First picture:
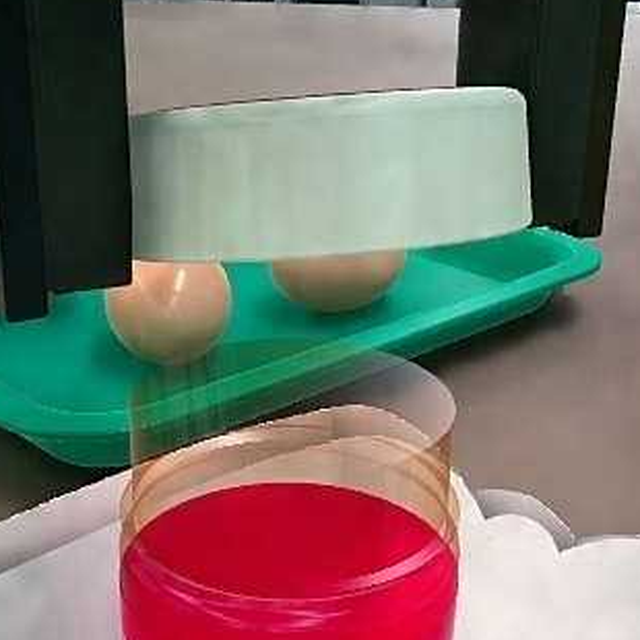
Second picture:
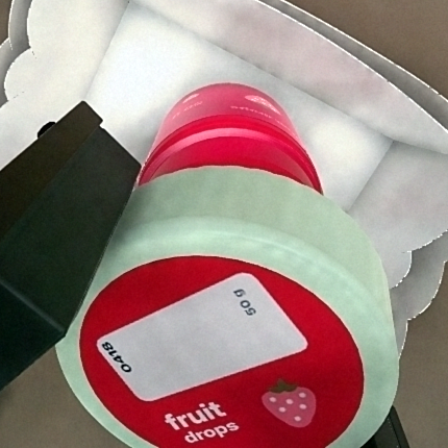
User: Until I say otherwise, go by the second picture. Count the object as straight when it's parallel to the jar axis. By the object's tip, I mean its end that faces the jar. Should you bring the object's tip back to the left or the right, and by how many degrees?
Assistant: The left, 10.6°
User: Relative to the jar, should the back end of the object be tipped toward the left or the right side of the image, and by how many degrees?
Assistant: Toward the right side, 10.6 degrees
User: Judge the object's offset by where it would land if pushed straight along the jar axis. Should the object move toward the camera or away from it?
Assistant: away
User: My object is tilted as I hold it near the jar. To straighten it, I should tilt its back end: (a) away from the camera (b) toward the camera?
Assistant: b
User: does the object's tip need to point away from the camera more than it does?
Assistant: yes
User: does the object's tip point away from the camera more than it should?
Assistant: no
